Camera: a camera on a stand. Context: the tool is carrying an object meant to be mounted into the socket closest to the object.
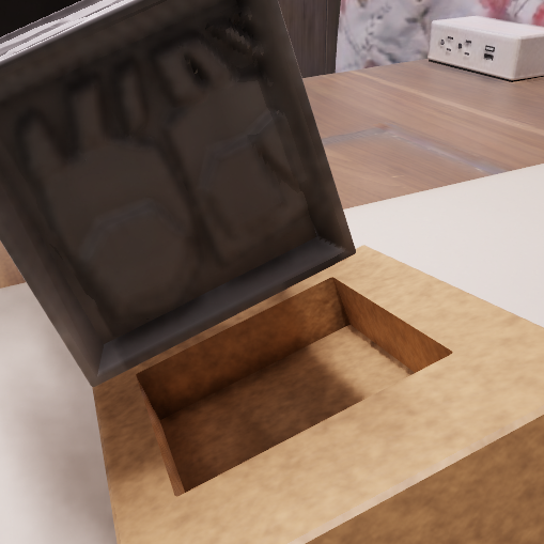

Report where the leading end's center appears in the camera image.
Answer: (191, 267)
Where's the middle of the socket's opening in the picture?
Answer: (269, 365)
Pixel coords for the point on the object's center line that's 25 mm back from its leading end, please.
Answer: (142, 161)
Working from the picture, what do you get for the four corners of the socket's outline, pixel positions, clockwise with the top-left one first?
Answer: (135, 374), (332, 276), (454, 352), (175, 497)
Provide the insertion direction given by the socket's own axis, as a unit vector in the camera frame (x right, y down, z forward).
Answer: [0.38, 0.85, 0.37]
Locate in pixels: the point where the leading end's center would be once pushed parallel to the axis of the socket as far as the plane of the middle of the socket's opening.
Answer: (237, 369)
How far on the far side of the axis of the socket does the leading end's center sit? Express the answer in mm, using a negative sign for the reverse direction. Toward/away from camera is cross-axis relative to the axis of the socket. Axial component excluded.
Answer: 5
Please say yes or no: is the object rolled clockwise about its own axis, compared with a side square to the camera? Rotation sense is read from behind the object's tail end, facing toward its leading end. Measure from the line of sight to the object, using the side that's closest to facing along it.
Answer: No
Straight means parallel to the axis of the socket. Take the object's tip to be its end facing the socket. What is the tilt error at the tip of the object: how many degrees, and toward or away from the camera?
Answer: 8° away from the camera
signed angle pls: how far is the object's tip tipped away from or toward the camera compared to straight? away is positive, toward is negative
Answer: +8°
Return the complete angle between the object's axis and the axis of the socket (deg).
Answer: 8
